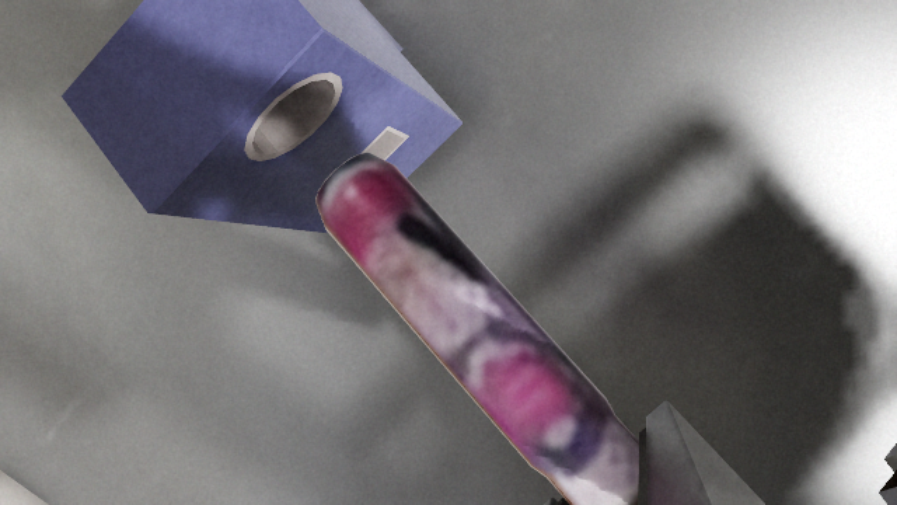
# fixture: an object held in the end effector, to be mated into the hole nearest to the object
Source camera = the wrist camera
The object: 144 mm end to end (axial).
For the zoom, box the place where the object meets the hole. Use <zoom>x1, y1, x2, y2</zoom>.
<zoom>210, 20, 650, 460</zoom>
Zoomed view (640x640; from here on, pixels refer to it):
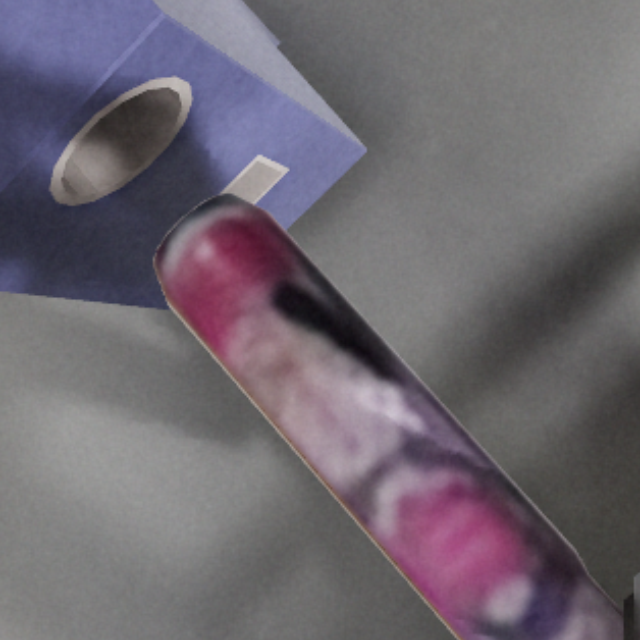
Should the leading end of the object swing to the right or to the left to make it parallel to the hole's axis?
right
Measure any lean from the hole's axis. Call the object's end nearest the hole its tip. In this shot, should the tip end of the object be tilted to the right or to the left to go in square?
It should be tilted to the right.
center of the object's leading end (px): (193, 230)
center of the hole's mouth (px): (122, 143)
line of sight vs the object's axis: 69°
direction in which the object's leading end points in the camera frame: [-0.65, -0.73, 0.21]
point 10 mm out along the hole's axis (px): (170, 201)
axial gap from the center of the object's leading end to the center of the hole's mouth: 0.0148 m
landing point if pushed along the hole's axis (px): (122, 144)
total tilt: 2°
